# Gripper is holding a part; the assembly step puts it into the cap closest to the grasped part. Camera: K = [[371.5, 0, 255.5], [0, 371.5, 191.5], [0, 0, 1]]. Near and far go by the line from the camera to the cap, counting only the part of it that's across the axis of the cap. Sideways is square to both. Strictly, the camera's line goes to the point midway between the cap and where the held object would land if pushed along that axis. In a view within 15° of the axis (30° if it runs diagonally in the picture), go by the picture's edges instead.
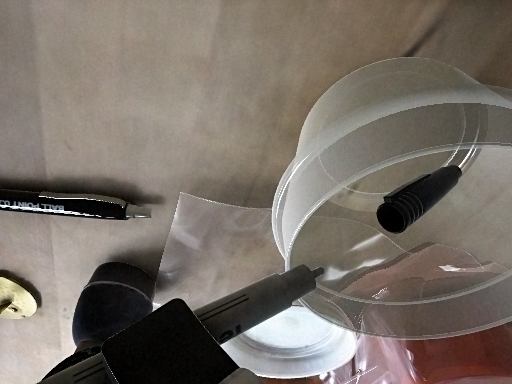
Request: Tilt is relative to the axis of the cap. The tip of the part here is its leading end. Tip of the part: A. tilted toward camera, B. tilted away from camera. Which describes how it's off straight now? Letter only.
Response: A
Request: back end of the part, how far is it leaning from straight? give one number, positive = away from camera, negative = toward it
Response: +3°
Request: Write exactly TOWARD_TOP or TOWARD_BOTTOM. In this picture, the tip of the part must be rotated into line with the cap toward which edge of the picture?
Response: TOWARD_TOP
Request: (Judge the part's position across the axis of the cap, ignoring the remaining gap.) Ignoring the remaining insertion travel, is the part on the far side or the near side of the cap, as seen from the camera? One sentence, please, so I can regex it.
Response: It is on the far side.
